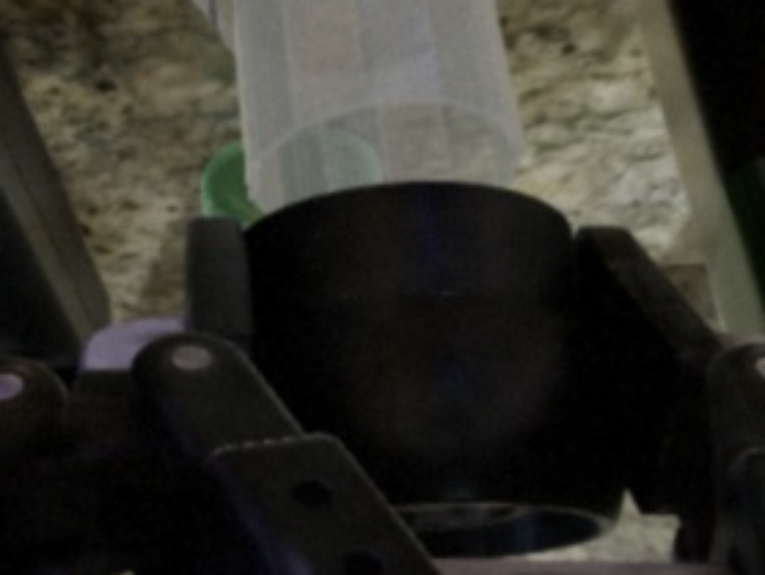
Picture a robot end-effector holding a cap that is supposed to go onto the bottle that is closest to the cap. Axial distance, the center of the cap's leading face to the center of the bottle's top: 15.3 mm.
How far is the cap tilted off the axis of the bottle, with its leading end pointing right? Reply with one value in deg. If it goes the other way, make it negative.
3.4
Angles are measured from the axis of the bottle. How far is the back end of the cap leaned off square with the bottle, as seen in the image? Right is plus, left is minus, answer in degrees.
-3.4°
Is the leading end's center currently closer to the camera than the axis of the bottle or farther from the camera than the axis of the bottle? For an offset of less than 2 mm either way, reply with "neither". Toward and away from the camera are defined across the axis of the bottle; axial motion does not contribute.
closer
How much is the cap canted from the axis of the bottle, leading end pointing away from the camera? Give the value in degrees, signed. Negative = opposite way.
-4.2
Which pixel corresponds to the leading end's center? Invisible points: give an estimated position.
[397, 251]
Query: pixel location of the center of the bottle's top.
[383, 174]
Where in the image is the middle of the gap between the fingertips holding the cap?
[400, 272]
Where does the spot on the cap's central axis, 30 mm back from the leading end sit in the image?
[415, 466]
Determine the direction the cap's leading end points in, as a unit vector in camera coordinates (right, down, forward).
[-0.01, -0.91, 0.40]
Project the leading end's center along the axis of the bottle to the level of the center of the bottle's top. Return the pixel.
[383, 157]
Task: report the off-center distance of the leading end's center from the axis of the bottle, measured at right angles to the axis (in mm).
5 mm
